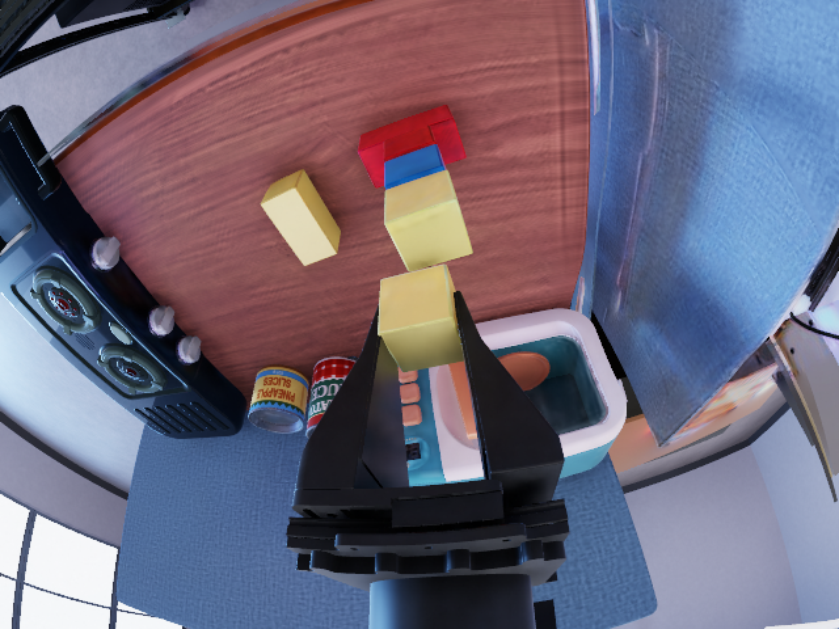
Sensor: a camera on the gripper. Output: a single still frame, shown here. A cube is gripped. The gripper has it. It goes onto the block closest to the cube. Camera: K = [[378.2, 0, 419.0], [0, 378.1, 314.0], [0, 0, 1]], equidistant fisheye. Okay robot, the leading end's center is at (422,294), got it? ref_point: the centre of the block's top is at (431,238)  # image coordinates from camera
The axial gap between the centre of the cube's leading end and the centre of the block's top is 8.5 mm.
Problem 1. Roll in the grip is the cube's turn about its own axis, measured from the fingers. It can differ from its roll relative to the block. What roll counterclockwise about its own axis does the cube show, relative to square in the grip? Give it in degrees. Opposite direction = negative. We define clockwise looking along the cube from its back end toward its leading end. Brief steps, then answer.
Across its leading end, its midline runs from (391,301) to (454,286)
Square in the fingers, that would run from (390,299) to (455,289)
So it's rolled about 6° counterclockwise
Answer: 6
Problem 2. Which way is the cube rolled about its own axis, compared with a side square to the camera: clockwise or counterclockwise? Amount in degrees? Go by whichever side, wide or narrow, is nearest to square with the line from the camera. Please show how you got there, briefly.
Across its leading end, its midline runs from (391,301) to (454,286)
Square to the camera, that would run from (389,295) to (455,292)
So it's rolled about 14° counterclockwise
Answer: counterclockwise, 14°
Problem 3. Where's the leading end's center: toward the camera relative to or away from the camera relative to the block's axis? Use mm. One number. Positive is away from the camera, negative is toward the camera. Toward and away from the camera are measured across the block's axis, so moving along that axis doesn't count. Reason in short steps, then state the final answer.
Leading end at (422,294), block at (431,238)
Gap along the axis ≈ 8.5 mm
Pushed straight on, it lands at (421,281)
Its miss has a component of 40.8 px away from the camera
Scale that way ≈ 1.78 px/mm
Offset = 40.8 / 1.78 = 22.9 mm
Answer: 22.9
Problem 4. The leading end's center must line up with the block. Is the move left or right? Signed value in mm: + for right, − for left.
6.4
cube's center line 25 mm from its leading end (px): (425,339)
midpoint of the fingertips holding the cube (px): (424,306)
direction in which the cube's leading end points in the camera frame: [-0.03, -0.76, 0.65]
